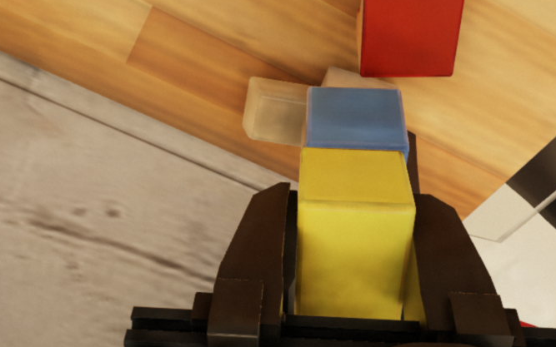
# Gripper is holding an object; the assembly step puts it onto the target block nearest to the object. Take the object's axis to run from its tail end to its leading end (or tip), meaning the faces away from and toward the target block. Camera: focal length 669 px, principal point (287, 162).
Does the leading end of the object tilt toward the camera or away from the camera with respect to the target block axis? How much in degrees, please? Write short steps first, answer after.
Leading end at (345, 235)
20 mm back along its center line: (347, 279)
If it were straight, that would be at (347, 289)
The difference has a component of 8.6 px toward the camera
At about 2.35 px/mm, that's 8.6 / 2.35 = 3.7 mm
Its tail end leans asin(3.7 / 20) = 11° that way, so its leading end points away from the camera
Final answer: Away, 11°

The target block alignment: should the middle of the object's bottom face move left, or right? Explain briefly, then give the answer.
Leading end at (345, 235), target block at (350, 221)
Gap along the axis ≈ 5.5 mm
Pushed straight on, it lands at (344, 221)
Its miss has a component of 5.6 px left
Scale that way ≈ 3.34 px/mm
Offset = 5.6 / 3.34 = 1.7 mm
Final answer: Right

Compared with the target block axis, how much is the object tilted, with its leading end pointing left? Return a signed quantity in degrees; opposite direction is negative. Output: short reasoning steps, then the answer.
Leading end at (345, 235)
20 mm back along its center line: (347, 279)
If it were straight, that would be at (347, 289)
The difference has a component of 0.5 px right
At about 3.71 px/mm, that's 0.5 / 3.71 = 0.1 mm
Its tail end leans asin(0.1 / 20) = 0° that way
Final answer: 0
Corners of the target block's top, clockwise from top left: (306, 143), (412, 148), (385, 286), (299, 282)
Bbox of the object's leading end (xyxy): [295, 144, 403, 312]
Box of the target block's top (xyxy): [299, 143, 412, 286]
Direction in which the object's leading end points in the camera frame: [0.04, -0.51, 0.86]
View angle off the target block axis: 46°
